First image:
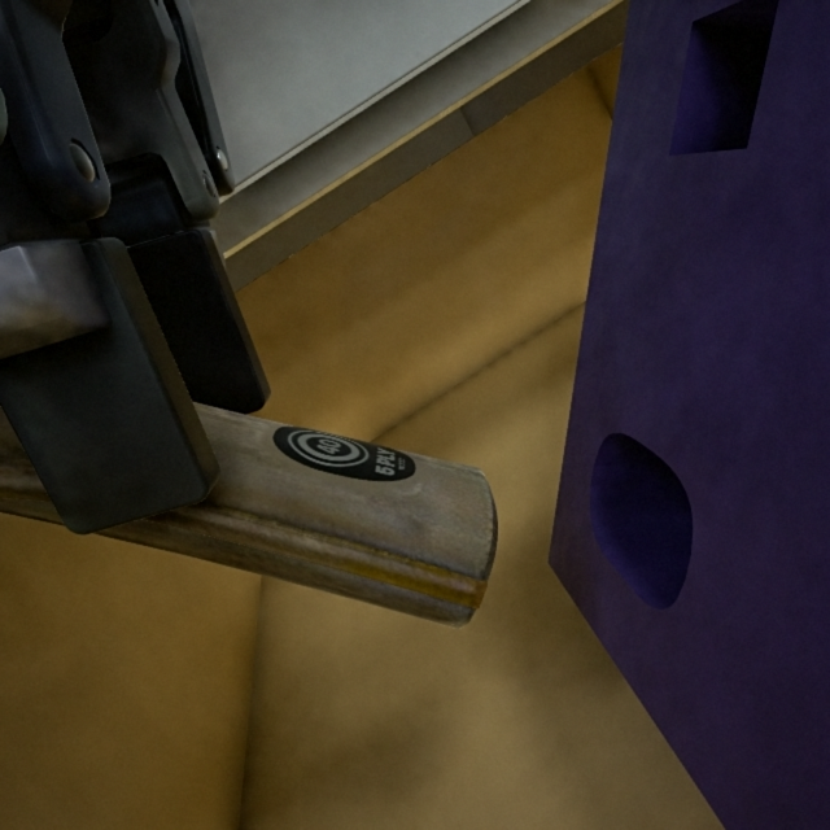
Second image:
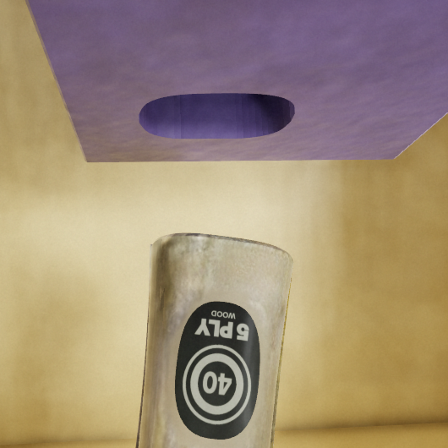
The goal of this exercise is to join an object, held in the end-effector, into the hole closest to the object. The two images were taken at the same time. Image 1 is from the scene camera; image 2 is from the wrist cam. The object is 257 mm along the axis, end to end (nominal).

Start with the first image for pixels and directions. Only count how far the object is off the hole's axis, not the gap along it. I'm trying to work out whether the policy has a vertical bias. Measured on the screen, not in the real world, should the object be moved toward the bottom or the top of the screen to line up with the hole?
Top

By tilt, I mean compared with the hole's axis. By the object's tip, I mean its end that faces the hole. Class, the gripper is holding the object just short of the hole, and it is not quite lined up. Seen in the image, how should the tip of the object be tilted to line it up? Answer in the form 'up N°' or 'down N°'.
up 16.6°

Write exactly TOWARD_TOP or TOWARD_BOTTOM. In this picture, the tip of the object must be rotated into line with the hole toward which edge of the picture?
TOWARD_TOP

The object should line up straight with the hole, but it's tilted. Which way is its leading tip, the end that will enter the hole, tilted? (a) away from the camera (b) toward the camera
b

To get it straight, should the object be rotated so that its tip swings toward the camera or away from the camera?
Away from the camera

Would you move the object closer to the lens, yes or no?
Yes

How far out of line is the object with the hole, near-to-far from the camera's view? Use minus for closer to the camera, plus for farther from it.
+2 mm
